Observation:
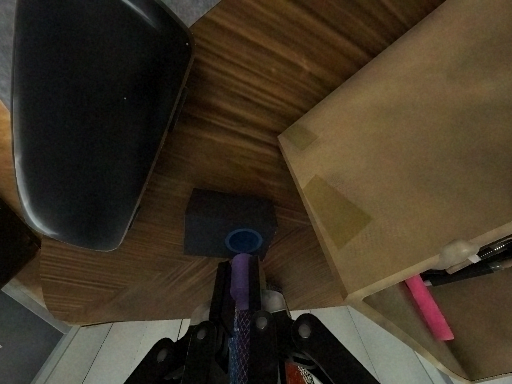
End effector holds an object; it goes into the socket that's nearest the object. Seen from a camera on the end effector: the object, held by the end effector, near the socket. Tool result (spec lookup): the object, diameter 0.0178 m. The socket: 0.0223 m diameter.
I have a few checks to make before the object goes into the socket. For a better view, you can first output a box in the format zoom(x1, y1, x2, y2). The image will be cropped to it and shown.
zoom(200, 210, 320, 330)
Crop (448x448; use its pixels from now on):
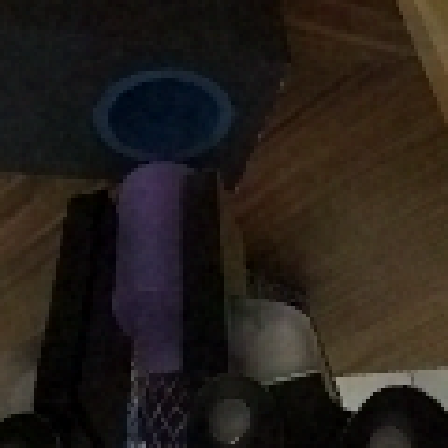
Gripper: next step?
Tilt the object's rear end 3° away from the viewer, pivoting on its leading end. Move the object 11 mm toward the viewer. Then slide it straight in.
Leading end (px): [164, 187]
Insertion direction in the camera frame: [-0.07, -0.58, 0.81]
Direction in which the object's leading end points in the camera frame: [-0.04, -0.54, 0.84]
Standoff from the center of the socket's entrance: 9 mm
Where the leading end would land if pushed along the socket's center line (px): [163, 151]
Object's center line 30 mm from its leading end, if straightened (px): [167, 346]
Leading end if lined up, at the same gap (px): [164, 153]
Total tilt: 3°
